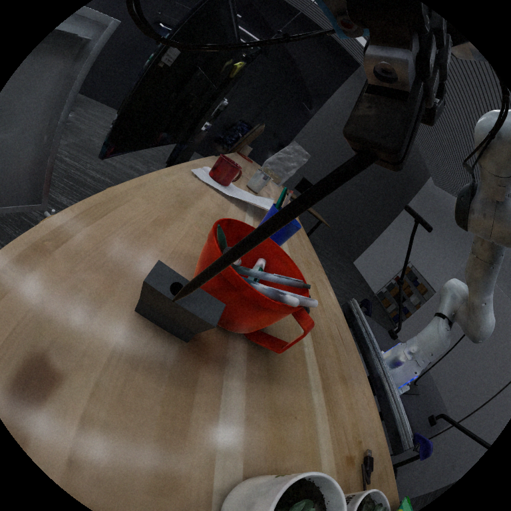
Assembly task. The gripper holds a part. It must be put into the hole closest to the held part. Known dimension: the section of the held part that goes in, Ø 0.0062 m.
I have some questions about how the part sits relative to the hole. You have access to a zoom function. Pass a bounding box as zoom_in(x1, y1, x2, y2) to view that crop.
zoom_in(110, 240, 210, 340)
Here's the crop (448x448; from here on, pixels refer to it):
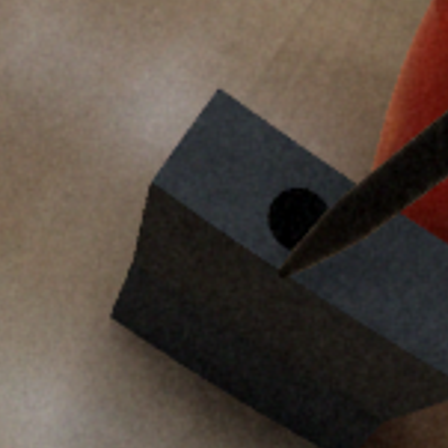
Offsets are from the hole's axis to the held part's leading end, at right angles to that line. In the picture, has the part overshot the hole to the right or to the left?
It has overshot to the left.
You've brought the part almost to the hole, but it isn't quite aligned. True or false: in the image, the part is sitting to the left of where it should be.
True
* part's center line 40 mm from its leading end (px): (427, 160)
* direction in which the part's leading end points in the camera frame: [-0.70, 0.48, 0.52]
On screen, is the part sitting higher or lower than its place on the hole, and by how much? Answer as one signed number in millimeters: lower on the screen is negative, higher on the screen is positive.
-10 mm
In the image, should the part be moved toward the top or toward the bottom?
Top
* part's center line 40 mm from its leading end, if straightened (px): (355, 188)
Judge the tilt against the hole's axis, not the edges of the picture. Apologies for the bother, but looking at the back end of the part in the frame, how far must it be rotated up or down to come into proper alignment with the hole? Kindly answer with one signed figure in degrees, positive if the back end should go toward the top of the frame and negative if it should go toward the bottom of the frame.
-9°
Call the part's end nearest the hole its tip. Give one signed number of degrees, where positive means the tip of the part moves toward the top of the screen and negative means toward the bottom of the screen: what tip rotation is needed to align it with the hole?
9
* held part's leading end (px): (282, 273)
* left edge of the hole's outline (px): (268, 212)
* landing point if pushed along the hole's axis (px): (279, 277)
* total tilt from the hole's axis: 15°
